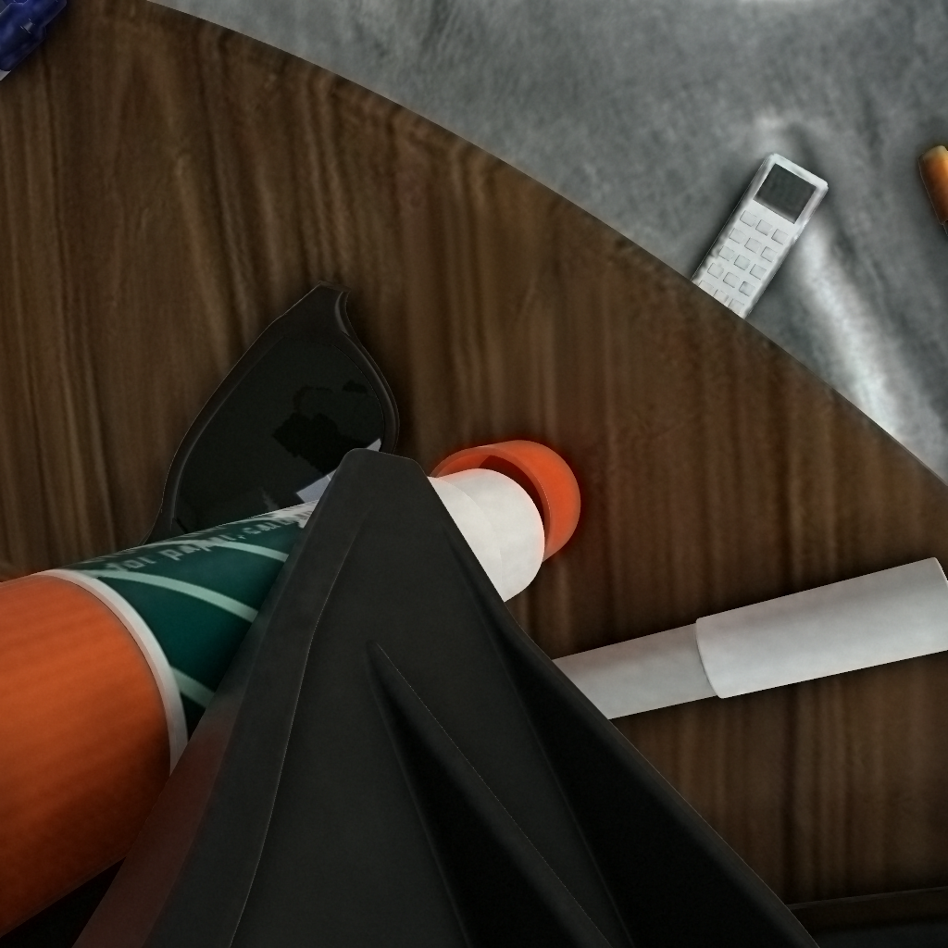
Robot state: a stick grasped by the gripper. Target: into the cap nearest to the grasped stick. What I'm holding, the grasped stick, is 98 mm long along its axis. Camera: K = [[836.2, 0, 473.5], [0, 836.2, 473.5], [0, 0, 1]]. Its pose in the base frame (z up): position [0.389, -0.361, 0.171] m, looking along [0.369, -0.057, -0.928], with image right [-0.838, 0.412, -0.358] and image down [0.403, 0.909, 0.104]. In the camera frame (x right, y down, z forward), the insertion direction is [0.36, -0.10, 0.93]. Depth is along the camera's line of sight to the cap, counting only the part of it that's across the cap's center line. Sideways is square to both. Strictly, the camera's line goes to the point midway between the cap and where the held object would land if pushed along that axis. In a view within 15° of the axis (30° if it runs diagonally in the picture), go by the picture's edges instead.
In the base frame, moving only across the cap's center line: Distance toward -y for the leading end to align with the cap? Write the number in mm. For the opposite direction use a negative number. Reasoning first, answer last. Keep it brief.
Move toward the bottom of the picture ≈ -2.9 mm, along [-0.01, 1.00, 0.00]
Move away from the viewer ≈ 3.0 mm, along [1.00, 0.01, 0.00]
y: -2.9 × 1.0 + 3.0 × 0.01 = -2.9 mm
Answer: 2.9
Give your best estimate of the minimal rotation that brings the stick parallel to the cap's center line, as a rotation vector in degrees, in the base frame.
[-1, -7, 0]
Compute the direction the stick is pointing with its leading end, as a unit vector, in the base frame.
[-0.13, 0.02, -0.99]
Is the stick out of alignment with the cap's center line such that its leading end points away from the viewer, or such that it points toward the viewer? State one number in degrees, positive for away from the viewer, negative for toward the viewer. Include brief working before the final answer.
Leading end at (482,535)
50 mm back along its center line: (294,617)
If it were straight, that would be at (336,607)
The difference has a component of 44.0 px away from the viewer
At about 6.97 px/mm, that's 44.0 / 6.97 = 6.3 mm
Its rear end leans asin(6.3 / 50) = 7° that way, so its leading end points toward the viewer
Answer: -7
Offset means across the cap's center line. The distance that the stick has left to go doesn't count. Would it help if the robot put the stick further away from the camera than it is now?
Yes
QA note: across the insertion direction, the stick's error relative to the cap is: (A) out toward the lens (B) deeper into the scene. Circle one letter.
A
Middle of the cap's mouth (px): (482,517)
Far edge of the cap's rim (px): (430,542)
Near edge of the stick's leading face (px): (537,509)
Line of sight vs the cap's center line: 22°
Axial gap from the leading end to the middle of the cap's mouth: 10.7 mm
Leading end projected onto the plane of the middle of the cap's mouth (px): (502,525)
